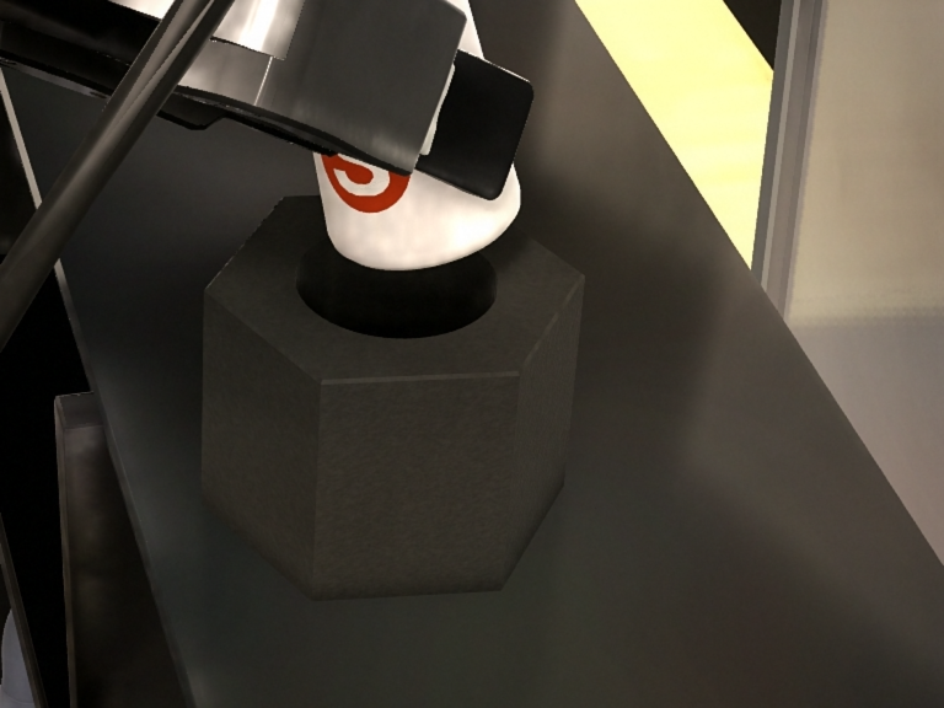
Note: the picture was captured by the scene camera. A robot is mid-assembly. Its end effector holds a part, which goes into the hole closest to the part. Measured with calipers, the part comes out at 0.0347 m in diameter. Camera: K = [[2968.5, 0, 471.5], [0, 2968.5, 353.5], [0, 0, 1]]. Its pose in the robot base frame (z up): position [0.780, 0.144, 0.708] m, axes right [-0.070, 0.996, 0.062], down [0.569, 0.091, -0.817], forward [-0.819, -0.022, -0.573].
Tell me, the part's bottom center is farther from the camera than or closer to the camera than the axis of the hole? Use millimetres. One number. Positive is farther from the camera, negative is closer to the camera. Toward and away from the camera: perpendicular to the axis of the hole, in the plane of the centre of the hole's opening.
+2.9
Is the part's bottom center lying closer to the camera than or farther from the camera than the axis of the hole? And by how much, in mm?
farther, 2.9 mm
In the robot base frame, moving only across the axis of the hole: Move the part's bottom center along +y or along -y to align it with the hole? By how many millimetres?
-y, 4.8 mm
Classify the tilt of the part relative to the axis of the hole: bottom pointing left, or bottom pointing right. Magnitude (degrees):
right, 14.8°
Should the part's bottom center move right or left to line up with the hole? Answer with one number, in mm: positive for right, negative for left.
-5.0
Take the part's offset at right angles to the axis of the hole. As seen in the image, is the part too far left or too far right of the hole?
Too far right
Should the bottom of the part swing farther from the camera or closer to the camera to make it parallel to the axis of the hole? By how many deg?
farther, 4.2°
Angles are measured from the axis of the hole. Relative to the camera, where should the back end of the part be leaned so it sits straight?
Toward the camera
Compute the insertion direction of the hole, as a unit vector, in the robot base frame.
[0.00, 0.00, -1.00]
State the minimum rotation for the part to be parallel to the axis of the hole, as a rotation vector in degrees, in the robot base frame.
[-15, 3, 0]
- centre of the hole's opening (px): [396, 280]
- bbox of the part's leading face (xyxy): [336, 181, 519, 275]
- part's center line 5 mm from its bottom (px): [422, 202]
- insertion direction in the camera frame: [-0.06, 0.82, 0.57]
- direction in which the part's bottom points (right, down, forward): [0.19, 0.84, 0.50]
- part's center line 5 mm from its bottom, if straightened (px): [429, 203]
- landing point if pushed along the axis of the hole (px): [425, 273]
